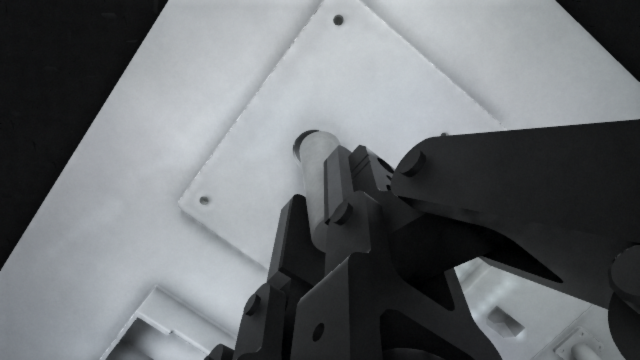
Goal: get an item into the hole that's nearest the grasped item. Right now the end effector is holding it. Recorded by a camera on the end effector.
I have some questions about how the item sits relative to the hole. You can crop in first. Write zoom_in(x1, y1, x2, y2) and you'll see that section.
zoom_in(280, 90, 380, 190)
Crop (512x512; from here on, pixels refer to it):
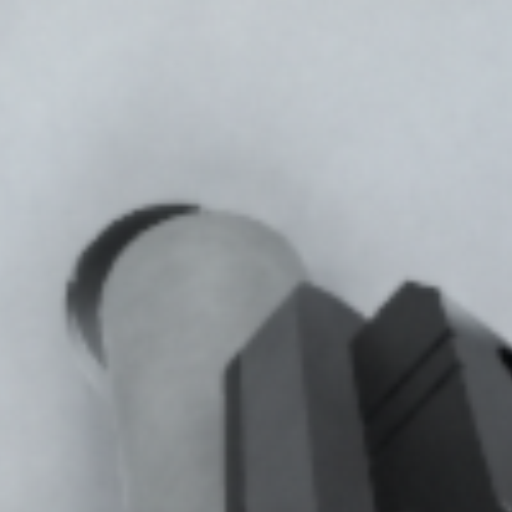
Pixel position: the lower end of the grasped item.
(205, 304)
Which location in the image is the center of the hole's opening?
(174, 313)
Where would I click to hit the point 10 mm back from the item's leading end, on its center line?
(221, 371)
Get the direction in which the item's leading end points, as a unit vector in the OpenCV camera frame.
[-0.11, -0.55, 0.83]
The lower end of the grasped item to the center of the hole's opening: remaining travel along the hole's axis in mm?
Can't tell exactly when looking along the axis: about 3 to 19 mm. A side view would settle it.
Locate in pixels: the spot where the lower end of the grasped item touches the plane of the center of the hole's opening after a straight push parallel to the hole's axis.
(207, 286)
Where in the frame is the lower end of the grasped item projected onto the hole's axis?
(171, 333)
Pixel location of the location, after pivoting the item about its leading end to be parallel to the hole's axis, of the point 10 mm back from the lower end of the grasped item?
(204, 330)
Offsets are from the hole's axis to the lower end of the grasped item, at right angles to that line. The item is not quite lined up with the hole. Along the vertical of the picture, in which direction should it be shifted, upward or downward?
Downward
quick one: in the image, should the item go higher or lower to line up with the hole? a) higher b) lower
b
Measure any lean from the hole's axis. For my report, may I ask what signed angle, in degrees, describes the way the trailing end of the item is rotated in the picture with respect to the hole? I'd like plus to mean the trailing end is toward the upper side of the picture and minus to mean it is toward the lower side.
-18°
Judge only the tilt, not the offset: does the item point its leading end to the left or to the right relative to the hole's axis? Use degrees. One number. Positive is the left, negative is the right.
7
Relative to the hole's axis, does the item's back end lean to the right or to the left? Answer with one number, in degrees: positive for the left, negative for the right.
-7
